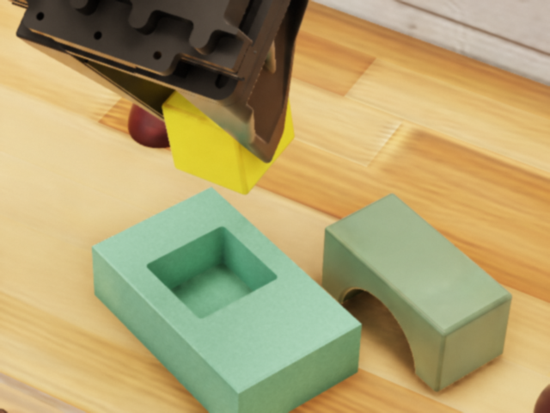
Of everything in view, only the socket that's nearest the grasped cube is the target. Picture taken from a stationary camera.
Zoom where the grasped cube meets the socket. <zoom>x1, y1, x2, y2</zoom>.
<zoom>70, 40, 400, 370</zoom>
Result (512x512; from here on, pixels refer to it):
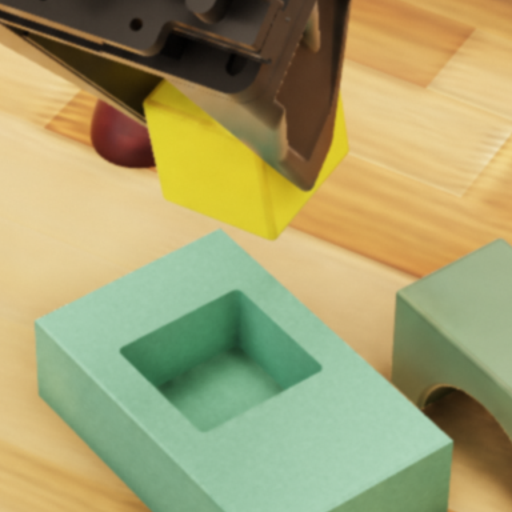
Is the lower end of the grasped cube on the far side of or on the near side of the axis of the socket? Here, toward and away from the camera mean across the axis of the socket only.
far side
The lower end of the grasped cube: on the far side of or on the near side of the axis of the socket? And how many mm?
far side, 19.8 mm
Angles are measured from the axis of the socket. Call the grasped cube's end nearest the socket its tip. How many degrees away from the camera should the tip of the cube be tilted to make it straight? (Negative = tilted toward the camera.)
-3°
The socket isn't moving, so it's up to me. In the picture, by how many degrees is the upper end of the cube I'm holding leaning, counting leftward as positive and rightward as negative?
8°
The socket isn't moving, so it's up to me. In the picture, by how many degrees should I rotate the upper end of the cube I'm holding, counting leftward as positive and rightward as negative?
-8°
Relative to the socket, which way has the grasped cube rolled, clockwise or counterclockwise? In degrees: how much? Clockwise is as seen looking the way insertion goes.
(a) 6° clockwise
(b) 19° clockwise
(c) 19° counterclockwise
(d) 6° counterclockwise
c
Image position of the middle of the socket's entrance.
[220, 359]
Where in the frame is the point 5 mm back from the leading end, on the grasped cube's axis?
[253, 160]
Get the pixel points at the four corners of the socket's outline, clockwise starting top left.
[116, 349], [237, 287], [325, 368], [202, 434]
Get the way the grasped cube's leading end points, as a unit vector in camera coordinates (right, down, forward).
[0.11, 0.68, 0.72]
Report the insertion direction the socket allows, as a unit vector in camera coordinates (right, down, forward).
[-0.03, 0.73, 0.68]
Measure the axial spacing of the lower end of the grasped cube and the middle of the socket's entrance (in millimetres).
34.1 mm
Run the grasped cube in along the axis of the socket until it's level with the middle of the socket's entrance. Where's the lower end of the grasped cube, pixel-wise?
[255, 294]
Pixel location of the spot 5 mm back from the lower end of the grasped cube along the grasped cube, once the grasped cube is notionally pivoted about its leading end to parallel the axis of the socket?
[257, 159]
